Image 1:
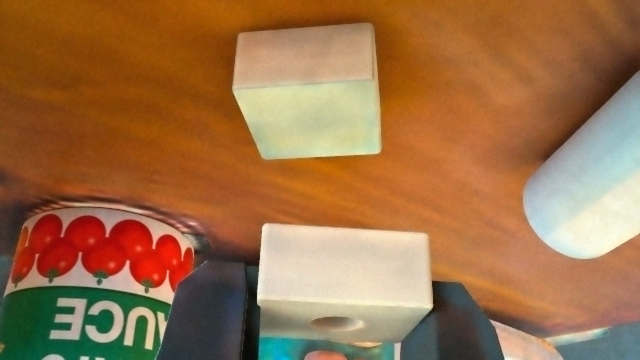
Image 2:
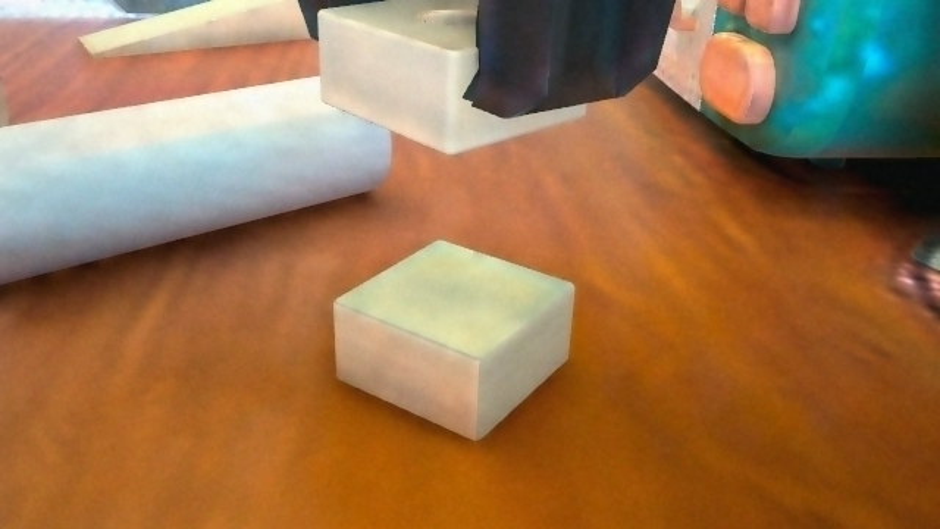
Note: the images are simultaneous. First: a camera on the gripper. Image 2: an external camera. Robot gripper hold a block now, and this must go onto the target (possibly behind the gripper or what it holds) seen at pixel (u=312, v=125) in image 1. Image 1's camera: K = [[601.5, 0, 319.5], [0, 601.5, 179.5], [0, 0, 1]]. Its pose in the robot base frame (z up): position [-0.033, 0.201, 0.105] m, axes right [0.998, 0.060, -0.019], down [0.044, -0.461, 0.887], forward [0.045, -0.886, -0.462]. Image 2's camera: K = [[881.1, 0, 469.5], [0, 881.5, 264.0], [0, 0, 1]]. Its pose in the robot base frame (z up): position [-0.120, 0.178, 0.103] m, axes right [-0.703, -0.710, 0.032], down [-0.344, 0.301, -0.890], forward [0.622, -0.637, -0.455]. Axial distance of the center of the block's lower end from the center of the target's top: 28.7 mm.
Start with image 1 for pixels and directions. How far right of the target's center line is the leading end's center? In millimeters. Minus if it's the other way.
6.0
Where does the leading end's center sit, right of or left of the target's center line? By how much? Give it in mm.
6.0 mm right
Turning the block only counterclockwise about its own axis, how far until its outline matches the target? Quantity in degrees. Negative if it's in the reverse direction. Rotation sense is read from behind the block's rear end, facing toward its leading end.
12
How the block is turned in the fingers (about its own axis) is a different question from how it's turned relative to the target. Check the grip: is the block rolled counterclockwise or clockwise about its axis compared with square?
Counterclockwise
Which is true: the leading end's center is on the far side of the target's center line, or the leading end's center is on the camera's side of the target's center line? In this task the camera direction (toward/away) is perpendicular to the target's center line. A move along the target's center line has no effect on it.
Far side
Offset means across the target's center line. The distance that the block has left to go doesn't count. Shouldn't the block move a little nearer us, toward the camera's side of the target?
Yes
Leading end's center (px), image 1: (338, 254)
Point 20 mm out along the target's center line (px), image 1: (310, 206)
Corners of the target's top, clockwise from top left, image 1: (229, 89), (375, 79), (382, 155), (261, 161)
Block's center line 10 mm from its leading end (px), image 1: (337, 301)
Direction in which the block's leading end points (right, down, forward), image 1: [0.03, -0.89, 0.46]
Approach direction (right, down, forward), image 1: [0.02, -0.89, 0.46]
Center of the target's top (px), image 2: (457, 291)
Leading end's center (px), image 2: (452, 110)
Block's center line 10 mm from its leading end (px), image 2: (454, 46)
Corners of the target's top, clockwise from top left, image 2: (328, 299), (438, 236), (579, 282), (481, 361)
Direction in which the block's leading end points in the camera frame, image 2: [-0.04, 0.89, 0.46]
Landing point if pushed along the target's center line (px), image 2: (448, 270)
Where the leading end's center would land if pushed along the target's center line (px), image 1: (338, 135)
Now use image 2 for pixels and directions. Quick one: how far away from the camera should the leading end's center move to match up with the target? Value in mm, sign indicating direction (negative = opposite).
-7.2
